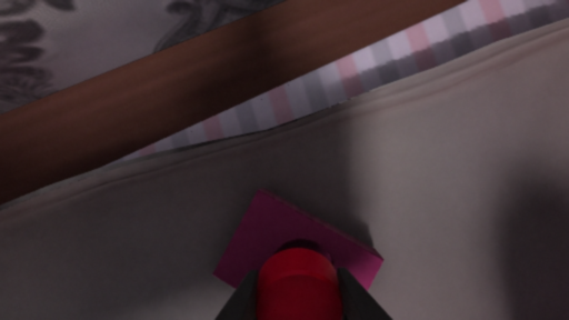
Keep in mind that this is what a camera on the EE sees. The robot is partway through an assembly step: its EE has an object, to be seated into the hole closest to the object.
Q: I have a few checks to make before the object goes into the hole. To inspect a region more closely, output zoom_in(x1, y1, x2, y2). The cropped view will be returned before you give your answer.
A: zoom_in(230, 160, 390, 320)
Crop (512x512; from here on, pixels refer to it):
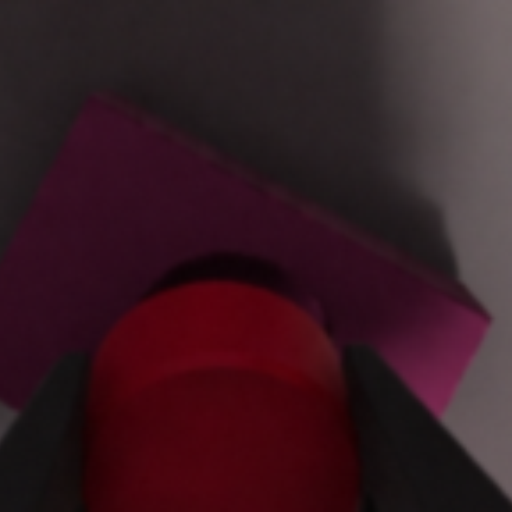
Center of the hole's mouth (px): (229, 360)
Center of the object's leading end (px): (216, 396)
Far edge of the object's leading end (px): (198, 502)
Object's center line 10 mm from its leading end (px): (219, 457)
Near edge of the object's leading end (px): (235, 282)
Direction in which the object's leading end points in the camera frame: [0.01, -0.24, 0.97]
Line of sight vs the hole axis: 18°
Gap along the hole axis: 3.1 cm
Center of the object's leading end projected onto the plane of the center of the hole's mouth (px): (227, 318)
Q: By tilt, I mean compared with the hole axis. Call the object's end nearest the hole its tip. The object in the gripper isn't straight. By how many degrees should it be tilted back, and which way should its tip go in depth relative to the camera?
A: 16°, tip away from the camera
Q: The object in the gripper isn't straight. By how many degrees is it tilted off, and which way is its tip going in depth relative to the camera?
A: 16°, tip toward the camera
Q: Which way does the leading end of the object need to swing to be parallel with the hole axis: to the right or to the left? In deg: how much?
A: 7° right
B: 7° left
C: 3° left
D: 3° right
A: A
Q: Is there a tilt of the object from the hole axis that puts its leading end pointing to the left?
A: Yes
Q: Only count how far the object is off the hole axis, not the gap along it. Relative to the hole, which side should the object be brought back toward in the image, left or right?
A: Right
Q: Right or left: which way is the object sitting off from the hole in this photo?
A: left
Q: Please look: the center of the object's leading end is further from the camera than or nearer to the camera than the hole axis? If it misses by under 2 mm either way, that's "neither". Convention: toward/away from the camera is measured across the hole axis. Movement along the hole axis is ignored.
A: Nearer
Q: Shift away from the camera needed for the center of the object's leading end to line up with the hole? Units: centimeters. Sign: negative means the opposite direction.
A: 0.6
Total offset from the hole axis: 0.6 cm
